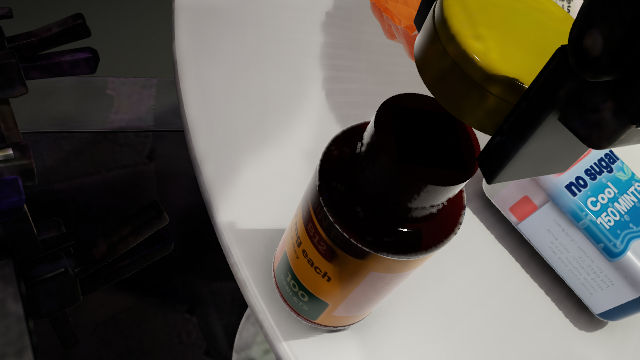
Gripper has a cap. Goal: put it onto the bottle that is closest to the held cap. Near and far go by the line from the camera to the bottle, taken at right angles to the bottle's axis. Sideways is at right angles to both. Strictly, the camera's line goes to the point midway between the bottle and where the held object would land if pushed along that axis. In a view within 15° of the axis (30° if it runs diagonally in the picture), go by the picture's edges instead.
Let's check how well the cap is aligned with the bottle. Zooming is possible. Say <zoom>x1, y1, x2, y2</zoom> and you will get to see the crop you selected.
<zoom>280, 0, 600, 320</zoom>
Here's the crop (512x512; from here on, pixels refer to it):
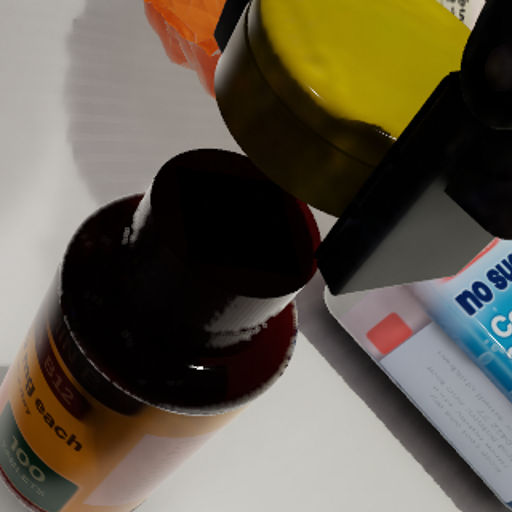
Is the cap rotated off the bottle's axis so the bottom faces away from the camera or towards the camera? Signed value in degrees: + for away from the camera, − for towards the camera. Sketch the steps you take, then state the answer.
Bottom at (333, 121)
10 mm back along its center line: (372, 72)
If it were straight, that would be at (371, 72)
The difference has a component of 0.7 px away from the camera
At about 3.91 px/mm, that's 0.7 / 3.91 = 0.2 mm
Its rear end leans asin(0.2 / 10) = 1° that way, so its bottom points towards the camera
Answer: -1
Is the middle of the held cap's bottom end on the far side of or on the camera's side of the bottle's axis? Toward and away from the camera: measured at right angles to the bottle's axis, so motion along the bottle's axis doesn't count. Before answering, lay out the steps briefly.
Bottom at (333, 121), bottle at (237, 219)
Gap along the axis ≈ 24.7 mm
Pushed straight on, it lands at (258, 218)
Its miss has a component of 13.1 px away from the camera
Scale that way ≈ 3.94 px/mm
Offset = 13.1 / 3.94 = 3.3 mm
Answer: Far side
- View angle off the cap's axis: 57 degrees
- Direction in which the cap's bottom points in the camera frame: [-0.29, 0.53, 0.80]
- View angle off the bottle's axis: 47 degrees
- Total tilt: 1 degree
